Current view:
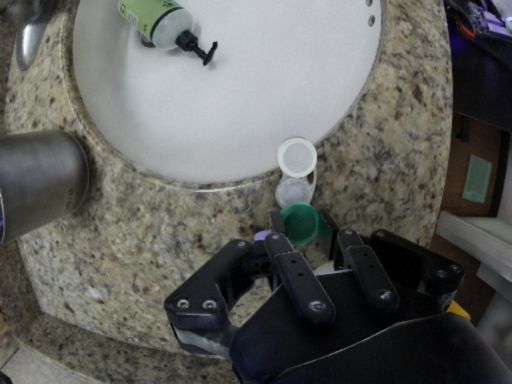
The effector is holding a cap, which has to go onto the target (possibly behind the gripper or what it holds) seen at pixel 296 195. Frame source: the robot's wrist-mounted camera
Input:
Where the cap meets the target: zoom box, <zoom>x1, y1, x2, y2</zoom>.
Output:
<zoom>240, 150, 350, 260</zoom>
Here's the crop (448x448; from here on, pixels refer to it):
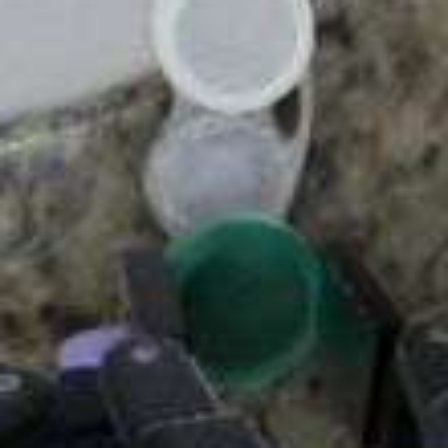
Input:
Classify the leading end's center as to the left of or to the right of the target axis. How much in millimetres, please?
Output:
left, 2.2 mm
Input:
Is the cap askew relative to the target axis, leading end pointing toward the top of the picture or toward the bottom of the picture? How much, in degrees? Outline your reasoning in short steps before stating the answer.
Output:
Leading end at (233, 290)
10 mm back along its center line: (244, 310)
If it were straight, that would be at (245, 310)
The difference has a component of 0.2 px toward the bottom of the picture
At about 5.45 px/mm, that's 0.2 / 5.45 = 0.0 mm
Its back end leans asin(0.0 / 10) = 0° that way
=> 0 degrees
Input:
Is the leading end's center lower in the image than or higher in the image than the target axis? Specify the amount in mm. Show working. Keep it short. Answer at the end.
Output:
Leading end at (233, 290), target at (228, 187)
Gap along the axis ≈ 20.4 mm
Pushed straight on, it lands at (214, 255)
Its miss has a component of 67.9 px toward the bottom of the picture
Scale that way ≈ 4.84 px/mm
Offset = 67.9 / 4.84 = 14.0 mm
=> lower, 14.0 mm
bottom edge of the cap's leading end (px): (229, 367)
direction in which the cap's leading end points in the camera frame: [-0.02, -0.23, 0.97]
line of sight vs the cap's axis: 24 degrees
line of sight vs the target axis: 18 degrees
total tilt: 0 degrees
